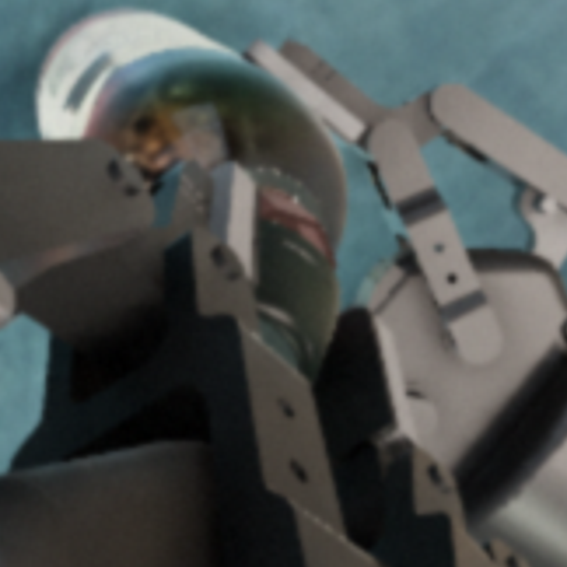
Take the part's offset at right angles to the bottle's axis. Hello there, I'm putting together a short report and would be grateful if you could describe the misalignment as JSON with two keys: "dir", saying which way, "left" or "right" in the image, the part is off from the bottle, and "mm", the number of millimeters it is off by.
{"dir": "left", "mm": 8}

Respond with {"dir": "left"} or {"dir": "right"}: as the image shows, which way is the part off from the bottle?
{"dir": "left"}

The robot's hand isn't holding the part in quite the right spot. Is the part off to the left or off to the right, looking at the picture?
It's off to the left.

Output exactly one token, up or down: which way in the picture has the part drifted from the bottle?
up

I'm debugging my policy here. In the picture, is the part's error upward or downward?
Upward

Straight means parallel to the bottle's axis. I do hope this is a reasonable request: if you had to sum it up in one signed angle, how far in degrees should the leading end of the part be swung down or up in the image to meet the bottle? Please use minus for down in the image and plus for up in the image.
-20.3°

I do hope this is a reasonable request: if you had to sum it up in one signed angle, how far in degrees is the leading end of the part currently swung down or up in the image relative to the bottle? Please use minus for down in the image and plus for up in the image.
+20.3°

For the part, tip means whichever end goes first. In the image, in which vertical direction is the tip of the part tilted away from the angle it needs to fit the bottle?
Up

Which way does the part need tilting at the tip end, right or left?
Left

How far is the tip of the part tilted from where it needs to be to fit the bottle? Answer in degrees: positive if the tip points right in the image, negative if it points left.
+30.8°
